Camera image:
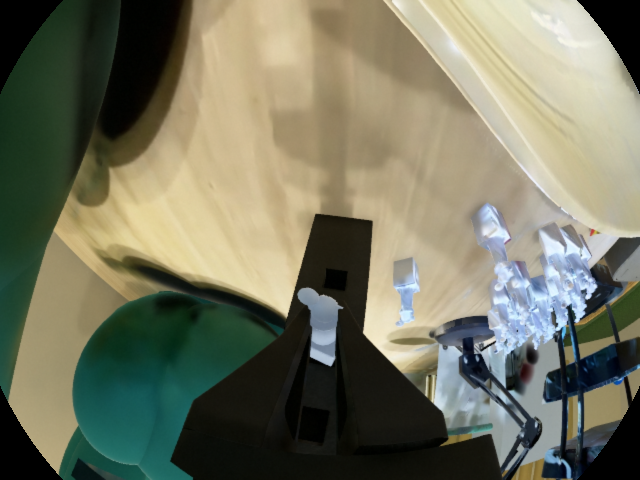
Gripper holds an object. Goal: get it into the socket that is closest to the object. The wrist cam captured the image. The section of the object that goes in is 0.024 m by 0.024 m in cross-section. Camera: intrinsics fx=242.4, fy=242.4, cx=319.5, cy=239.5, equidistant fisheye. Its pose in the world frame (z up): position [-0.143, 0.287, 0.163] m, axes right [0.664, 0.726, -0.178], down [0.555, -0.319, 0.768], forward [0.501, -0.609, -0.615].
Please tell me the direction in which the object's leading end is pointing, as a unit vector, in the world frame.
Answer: [0.74, -0.68, -0.01]
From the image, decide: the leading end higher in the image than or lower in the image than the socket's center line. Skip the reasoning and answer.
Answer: Higher
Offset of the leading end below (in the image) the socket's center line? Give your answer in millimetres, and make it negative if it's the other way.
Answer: -2.1
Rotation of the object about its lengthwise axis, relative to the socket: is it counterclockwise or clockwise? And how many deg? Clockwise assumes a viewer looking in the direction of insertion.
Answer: Clockwise, 16°
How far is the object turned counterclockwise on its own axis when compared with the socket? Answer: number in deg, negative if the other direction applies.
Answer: -16
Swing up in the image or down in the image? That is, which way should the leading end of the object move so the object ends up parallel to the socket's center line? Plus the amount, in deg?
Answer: Down, 1°
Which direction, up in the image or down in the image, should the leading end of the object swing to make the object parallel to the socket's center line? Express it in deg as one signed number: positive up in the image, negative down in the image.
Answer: -1
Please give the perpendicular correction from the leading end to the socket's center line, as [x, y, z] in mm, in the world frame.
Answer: [0.2, 0.2, 2.1]
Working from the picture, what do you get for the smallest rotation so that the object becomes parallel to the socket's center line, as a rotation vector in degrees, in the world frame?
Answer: [-1, -1, 1]
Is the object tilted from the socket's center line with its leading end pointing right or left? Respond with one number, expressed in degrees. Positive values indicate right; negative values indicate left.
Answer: -1
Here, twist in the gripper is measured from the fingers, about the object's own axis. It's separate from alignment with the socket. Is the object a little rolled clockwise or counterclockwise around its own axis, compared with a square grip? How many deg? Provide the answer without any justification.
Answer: Clockwise, 23°
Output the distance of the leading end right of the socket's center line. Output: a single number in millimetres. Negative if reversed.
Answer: 0.1
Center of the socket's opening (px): [322, 347]
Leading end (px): [322, 344]
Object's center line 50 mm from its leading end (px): [323, 321]
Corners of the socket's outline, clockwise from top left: [308, 327], [343, 333], [337, 367], [300, 361]
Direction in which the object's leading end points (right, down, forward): [0.00, 0.61, 0.79]
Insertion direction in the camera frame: [0.02, 0.63, 0.78]
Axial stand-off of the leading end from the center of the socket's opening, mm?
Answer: Hard to tell when looking along the axis: probably 0 to 7 mm. A look from the side would help.
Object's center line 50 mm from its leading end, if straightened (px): [321, 319]
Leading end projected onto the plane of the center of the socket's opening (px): [322, 344]
